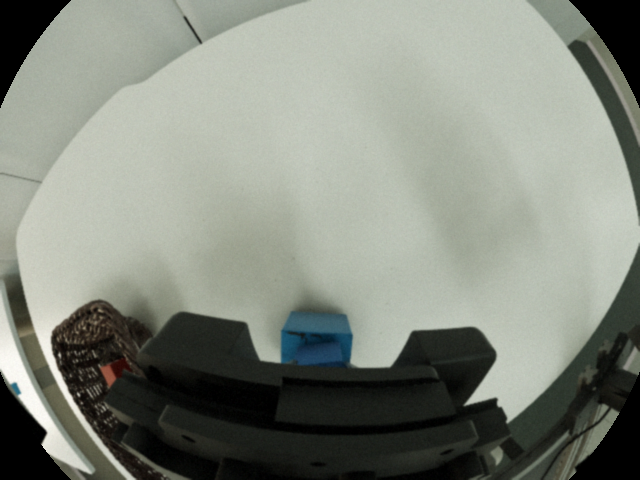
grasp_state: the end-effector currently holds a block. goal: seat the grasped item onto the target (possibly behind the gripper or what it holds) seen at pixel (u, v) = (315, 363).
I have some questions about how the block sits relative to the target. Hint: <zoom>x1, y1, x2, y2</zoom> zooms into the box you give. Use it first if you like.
<zoom>220, 290, 390, 460</zoom>
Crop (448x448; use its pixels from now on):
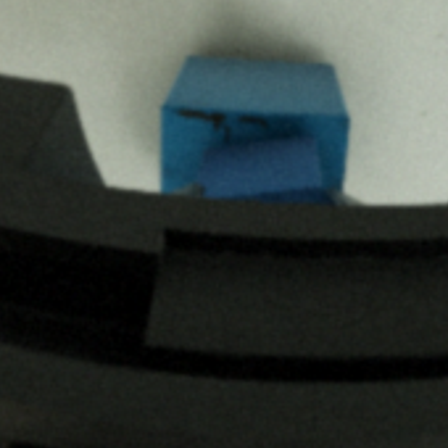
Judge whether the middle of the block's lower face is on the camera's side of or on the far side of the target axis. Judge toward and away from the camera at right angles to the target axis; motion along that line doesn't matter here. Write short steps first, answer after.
Leading end at [266, 188], target at [250, 194]
Gap along the axis ≈ 0.4 mm
Pushed straight on, it lands at [266, 188]
Its miss has a component of 7.4 px towards the camera
Scale that way ≈ 3.1 px/mm
Offset = 7.4 / 3.1 = 2.4 mm
So: camera's side
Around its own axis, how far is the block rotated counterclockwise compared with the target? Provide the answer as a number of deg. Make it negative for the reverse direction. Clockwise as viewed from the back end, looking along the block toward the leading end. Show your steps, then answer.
Across its leading end, its midline runs from [213, 194] to [320, 182]
Matched to the target, that would run from [212, 185] to [320, 191]
So it's rolled about 11° counterclockwise
So: 11
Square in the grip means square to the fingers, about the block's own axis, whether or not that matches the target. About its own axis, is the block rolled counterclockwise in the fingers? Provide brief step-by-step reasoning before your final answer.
Across its leading end, its midline runs from [213, 194] to [320, 182]
Square in the fingers, that would run from [212, 185] to [320, 191]
So it's rolled about 12° counterclockwise
So: yes
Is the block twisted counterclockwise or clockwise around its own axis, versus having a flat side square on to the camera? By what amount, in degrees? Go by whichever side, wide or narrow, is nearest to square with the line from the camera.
counterclockwise, 10 degrees
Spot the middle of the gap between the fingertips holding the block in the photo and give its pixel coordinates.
[260, 197]
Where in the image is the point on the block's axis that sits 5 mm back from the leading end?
[266, 197]
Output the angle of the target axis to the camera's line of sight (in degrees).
29 degrees
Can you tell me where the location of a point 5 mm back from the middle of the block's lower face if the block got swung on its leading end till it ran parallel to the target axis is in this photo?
[266, 197]
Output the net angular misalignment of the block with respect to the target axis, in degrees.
1 degree
